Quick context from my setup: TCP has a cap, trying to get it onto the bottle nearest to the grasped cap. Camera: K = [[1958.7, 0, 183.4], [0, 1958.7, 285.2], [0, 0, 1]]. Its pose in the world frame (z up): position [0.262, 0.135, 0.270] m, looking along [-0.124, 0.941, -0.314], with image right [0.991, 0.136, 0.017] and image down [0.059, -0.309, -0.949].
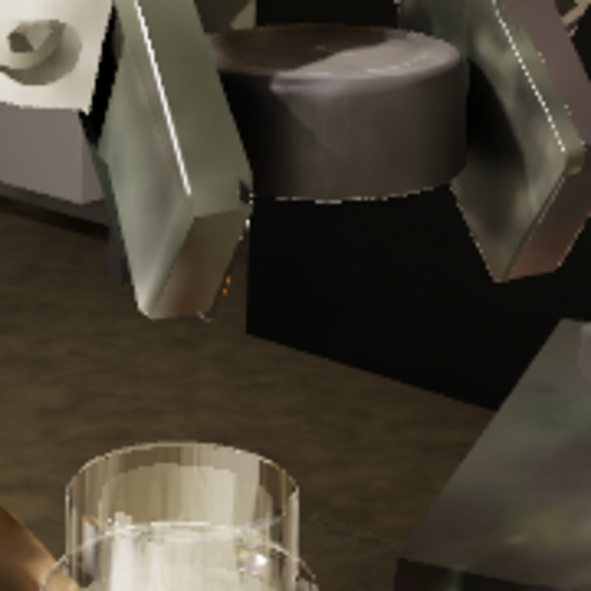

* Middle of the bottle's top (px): (182, 484)
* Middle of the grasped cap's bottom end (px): (318, 160)
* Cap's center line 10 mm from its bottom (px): (320, 65)
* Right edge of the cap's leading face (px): (465, 161)
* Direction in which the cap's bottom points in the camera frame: [0.00, 0.95, 0.32]
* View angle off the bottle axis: 66°
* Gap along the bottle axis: 32.7 mm
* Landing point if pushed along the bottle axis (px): (306, 452)

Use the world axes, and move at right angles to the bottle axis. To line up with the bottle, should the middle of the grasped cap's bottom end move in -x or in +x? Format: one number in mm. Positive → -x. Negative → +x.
12.1

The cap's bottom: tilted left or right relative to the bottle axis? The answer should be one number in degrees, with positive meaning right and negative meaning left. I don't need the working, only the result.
1

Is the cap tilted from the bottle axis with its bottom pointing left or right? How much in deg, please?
Right, 1°

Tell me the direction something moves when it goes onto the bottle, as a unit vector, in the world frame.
[0.00, 0.00, -1.00]

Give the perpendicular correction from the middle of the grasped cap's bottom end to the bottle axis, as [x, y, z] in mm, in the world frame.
[-12.1, -10.8, 0.0]

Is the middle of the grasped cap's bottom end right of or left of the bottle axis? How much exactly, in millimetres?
Right, 13.1 mm

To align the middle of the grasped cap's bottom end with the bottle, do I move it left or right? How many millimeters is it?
Left, 13.1 mm

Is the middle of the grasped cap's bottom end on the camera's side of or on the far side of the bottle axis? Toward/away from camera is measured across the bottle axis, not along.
Far side
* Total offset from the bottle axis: 16.3 mm
